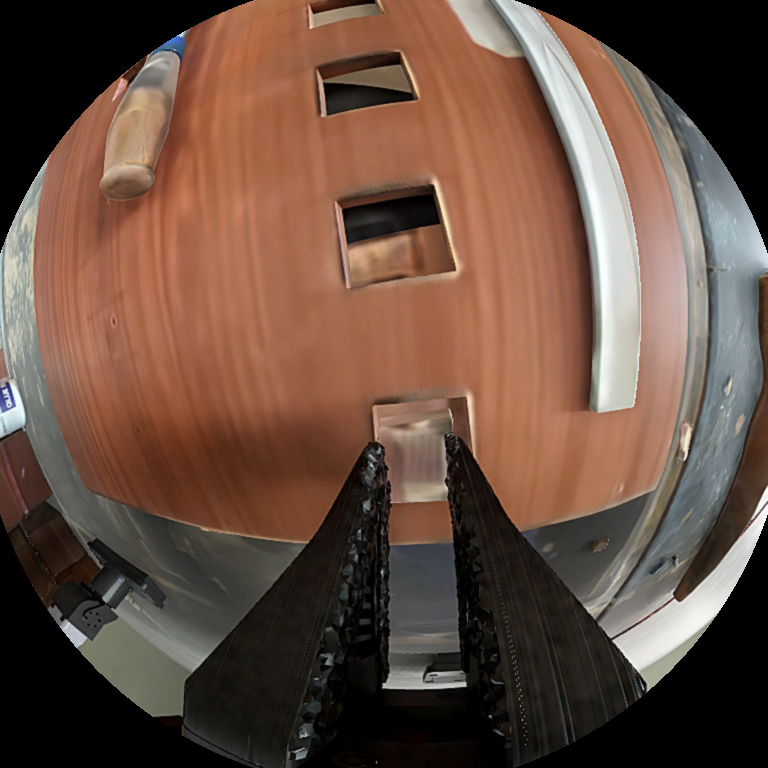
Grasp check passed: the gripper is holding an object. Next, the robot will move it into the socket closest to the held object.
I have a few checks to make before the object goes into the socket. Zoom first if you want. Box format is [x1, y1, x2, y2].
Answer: [330, 330, 570, 570]
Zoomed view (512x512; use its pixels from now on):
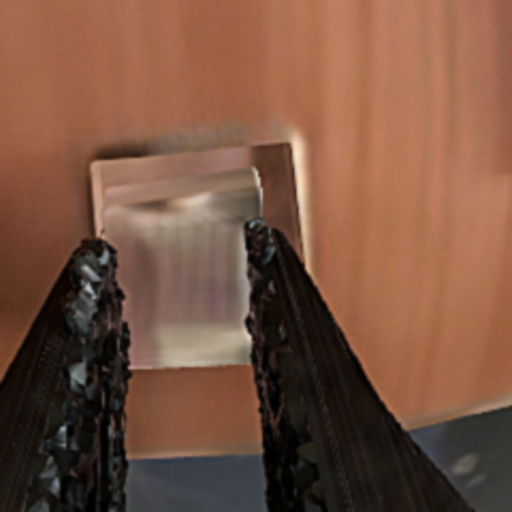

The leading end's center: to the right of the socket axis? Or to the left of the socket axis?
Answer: Left
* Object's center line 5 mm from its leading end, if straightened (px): (184, 283)

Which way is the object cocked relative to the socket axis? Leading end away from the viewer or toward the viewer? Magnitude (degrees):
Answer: Toward, 8°

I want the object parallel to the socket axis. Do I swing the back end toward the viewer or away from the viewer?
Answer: Toward
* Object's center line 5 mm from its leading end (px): (184, 287)

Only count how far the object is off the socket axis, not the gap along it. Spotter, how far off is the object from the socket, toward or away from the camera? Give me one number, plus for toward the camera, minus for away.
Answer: +1.0 mm

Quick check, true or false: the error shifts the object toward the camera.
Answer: True
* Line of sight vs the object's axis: 40°
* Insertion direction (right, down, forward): [0.10, -0.29, 0.95]
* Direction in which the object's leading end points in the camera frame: [0.09, -0.42, 0.90]
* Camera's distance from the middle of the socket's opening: 10.1 cm
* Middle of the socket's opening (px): (196, 235)
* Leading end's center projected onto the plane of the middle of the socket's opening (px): (183, 230)

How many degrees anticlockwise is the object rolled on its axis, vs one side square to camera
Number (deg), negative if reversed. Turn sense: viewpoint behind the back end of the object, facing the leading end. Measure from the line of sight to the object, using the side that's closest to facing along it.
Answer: 4
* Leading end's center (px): (184, 265)
